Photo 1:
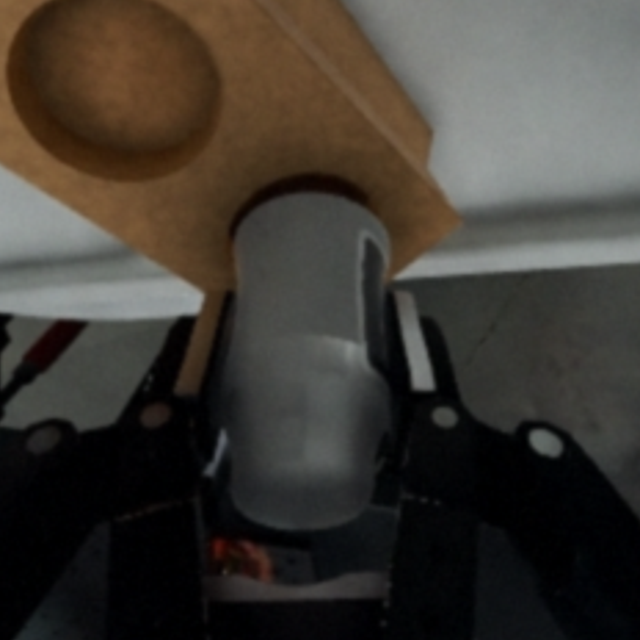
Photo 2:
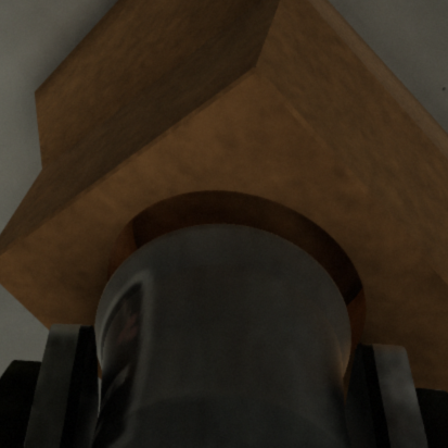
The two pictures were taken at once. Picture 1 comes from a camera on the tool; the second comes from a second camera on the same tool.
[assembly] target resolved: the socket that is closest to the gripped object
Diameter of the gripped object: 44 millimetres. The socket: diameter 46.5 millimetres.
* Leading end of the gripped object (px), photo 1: (312, 250)
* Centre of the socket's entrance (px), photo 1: (306, 242)
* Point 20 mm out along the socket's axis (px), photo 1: (318, 285)
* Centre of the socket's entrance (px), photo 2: (231, 298)
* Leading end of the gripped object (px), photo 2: (220, 333)
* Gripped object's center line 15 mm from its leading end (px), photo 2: (220, 384)
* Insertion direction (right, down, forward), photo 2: [0.32, -0.54, 0.78]
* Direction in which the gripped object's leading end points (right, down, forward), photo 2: [0.14, -0.41, 0.90]
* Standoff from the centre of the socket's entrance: 7.1 mm
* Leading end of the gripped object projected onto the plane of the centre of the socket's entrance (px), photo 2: (227, 307)
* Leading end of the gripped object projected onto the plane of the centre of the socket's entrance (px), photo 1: (308, 236)
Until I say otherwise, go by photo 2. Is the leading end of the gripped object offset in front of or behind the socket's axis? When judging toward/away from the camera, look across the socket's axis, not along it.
Behind
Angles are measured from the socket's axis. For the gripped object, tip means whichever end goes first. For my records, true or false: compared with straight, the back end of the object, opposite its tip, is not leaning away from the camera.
True
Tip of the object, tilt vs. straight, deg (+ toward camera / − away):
-12°
